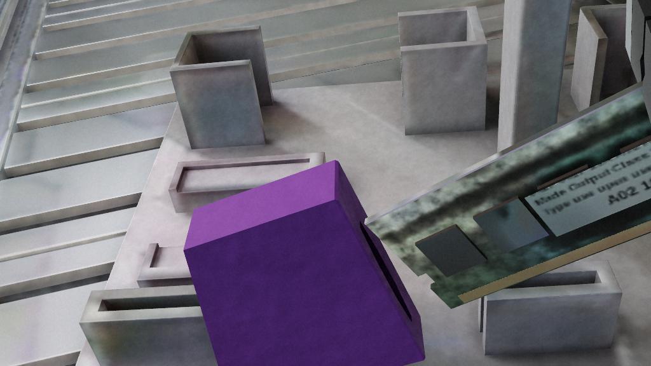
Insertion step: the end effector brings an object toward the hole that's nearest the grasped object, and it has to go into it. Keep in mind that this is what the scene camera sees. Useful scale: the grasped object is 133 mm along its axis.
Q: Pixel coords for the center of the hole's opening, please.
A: (387, 274)
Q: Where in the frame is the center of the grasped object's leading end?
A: (409, 265)
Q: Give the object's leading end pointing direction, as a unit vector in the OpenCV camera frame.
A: [-0.75, 0.41, 0.52]
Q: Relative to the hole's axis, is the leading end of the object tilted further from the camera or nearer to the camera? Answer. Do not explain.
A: Further
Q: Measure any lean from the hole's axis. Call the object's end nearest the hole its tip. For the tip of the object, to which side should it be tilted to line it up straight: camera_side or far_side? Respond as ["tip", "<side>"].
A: ["tip", "camera_side"]
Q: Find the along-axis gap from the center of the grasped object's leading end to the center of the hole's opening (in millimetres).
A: 7.0 mm
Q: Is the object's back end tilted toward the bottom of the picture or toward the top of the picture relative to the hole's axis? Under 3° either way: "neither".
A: Up
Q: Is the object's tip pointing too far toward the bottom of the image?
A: Yes
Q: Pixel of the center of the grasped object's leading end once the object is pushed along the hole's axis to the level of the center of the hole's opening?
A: (379, 274)
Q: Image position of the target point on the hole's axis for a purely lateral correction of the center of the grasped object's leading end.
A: (416, 265)
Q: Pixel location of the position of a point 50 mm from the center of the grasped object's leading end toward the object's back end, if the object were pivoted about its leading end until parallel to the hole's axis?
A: (648, 194)
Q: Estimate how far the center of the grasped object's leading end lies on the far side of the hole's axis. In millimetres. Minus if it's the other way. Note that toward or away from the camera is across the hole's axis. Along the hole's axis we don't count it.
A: -7.7
